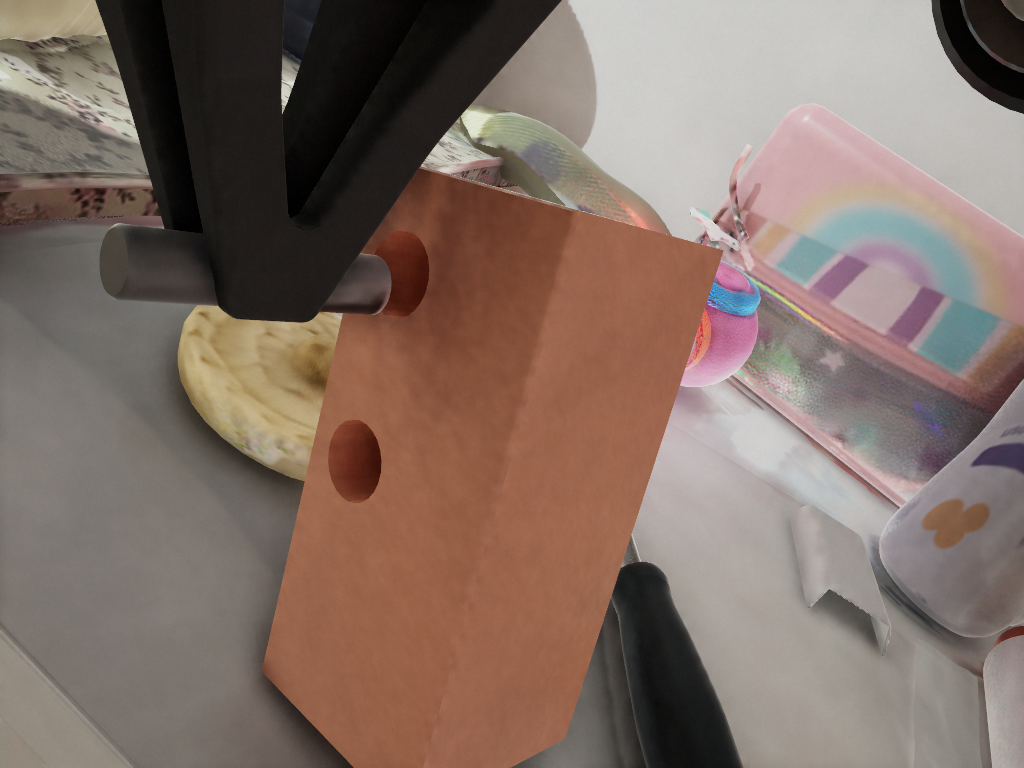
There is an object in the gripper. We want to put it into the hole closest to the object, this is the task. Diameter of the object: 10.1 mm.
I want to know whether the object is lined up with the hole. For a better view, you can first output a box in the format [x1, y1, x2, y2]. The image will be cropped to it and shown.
[310, 210, 510, 410]
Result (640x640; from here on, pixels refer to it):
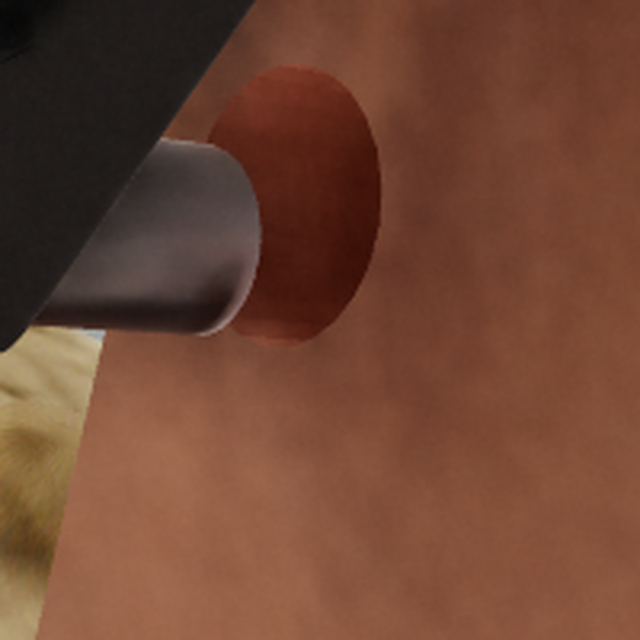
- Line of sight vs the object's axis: 51°
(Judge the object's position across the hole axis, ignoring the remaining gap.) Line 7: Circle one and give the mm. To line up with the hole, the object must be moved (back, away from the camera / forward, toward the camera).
Forward, toward the camera, 0.6 mm
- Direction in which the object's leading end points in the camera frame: [0.67, -0.02, 0.74]
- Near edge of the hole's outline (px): (380,217)
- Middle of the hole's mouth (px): (283,206)
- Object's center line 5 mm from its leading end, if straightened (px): (147,233)
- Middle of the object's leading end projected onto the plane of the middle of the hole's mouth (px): (271,248)
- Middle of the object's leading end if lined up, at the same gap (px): (234,199)
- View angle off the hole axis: 49°
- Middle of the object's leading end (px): (221,242)
